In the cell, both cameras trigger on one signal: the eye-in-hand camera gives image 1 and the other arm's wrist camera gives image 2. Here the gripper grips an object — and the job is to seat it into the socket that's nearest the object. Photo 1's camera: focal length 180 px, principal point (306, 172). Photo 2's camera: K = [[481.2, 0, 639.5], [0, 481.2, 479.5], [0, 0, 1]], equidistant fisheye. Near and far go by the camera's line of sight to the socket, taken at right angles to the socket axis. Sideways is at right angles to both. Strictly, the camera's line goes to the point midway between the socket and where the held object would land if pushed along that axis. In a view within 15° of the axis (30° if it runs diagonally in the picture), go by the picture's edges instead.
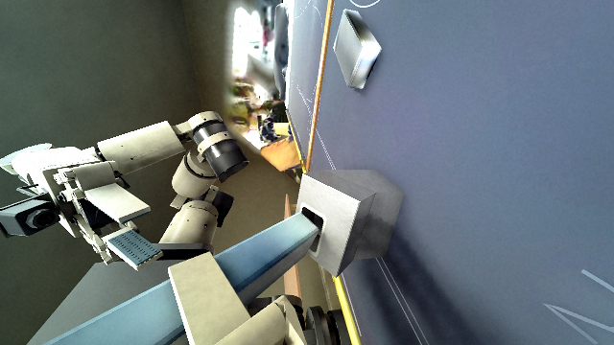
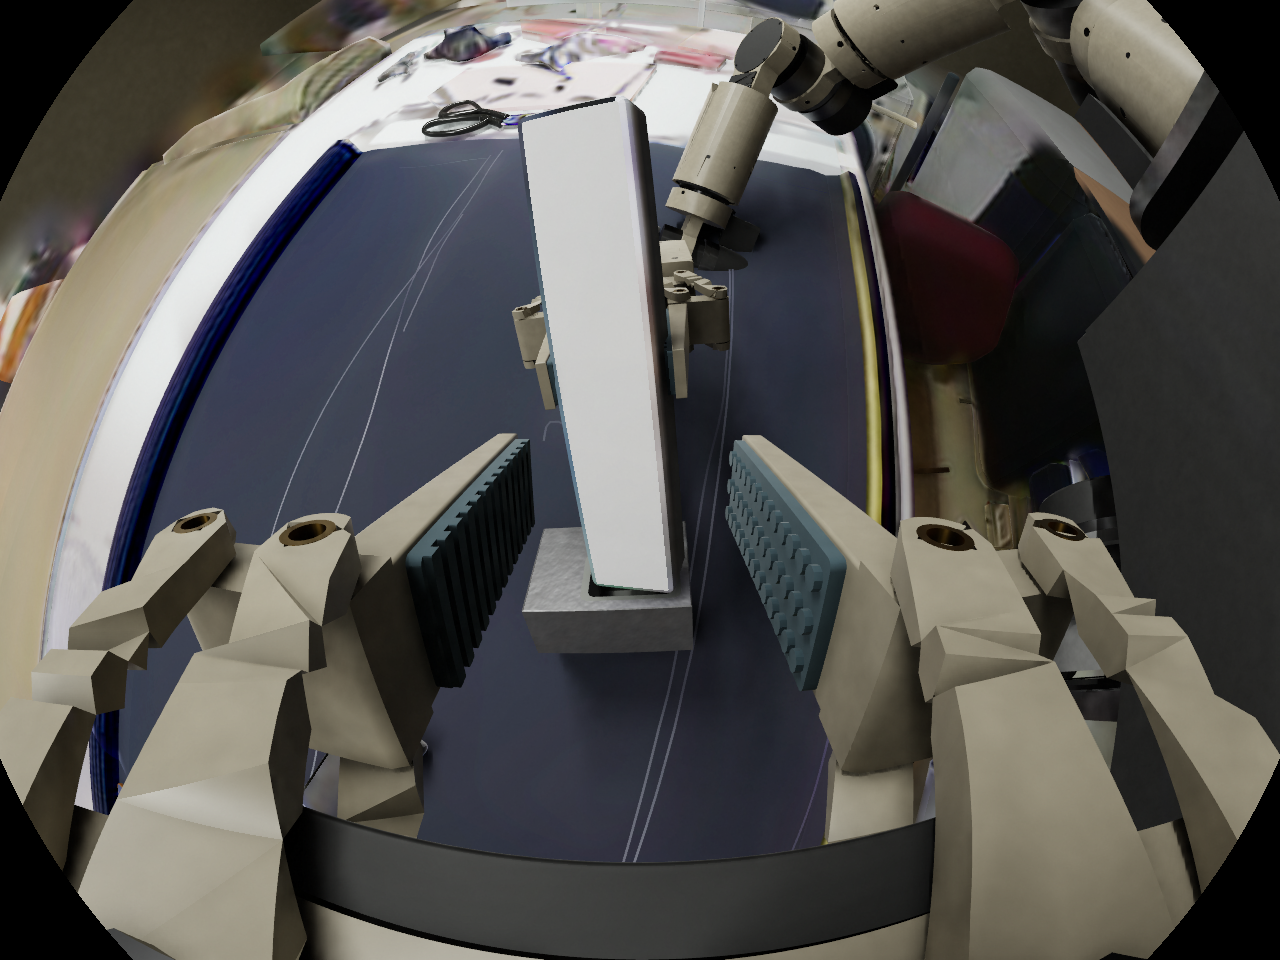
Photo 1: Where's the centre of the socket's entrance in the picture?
(309, 229)
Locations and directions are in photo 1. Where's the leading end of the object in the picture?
(303, 233)
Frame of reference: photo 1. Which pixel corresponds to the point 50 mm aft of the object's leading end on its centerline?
(266, 258)
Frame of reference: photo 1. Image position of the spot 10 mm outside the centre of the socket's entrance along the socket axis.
(302, 233)
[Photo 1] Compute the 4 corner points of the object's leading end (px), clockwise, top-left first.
(300, 211), (320, 228), (305, 255), (288, 237)
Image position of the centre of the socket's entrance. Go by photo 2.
(630, 574)
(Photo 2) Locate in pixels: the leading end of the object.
(640, 573)
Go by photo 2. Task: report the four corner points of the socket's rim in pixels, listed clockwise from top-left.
(592, 557), (671, 553), (673, 593), (587, 597)
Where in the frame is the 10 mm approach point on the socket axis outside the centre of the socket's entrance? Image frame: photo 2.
(628, 560)
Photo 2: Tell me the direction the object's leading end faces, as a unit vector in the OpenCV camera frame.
[0.10, 0.87, 0.48]
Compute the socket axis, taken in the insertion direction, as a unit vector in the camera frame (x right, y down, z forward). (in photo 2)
[0.09, 0.83, 0.55]
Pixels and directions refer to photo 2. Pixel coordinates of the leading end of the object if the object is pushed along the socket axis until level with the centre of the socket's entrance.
(640, 579)
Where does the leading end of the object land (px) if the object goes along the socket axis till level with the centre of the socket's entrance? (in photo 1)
(306, 231)
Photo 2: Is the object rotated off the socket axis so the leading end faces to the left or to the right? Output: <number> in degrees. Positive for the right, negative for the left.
0.2
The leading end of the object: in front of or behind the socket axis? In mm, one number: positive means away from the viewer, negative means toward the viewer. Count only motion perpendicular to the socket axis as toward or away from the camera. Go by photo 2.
-4.0
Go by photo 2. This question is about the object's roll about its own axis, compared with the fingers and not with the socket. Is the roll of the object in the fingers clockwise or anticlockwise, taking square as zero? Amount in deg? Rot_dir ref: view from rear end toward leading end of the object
clockwise, 12.4°
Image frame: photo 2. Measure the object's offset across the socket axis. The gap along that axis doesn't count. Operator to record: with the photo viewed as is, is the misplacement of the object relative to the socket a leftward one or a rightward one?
Rightward
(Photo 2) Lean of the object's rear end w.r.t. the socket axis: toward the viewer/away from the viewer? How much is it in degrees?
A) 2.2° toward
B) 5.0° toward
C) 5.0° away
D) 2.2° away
C
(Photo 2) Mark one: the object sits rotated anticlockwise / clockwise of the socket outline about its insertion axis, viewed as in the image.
clockwise
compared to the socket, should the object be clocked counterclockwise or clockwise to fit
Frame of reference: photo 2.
counterclockwise
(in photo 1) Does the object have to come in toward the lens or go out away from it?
in
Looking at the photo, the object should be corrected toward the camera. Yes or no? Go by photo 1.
Yes
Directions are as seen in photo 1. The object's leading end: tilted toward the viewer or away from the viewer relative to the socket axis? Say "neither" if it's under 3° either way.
away
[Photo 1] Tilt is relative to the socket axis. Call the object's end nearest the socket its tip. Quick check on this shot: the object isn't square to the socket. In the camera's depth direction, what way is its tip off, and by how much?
Away from the camera, 3.6°
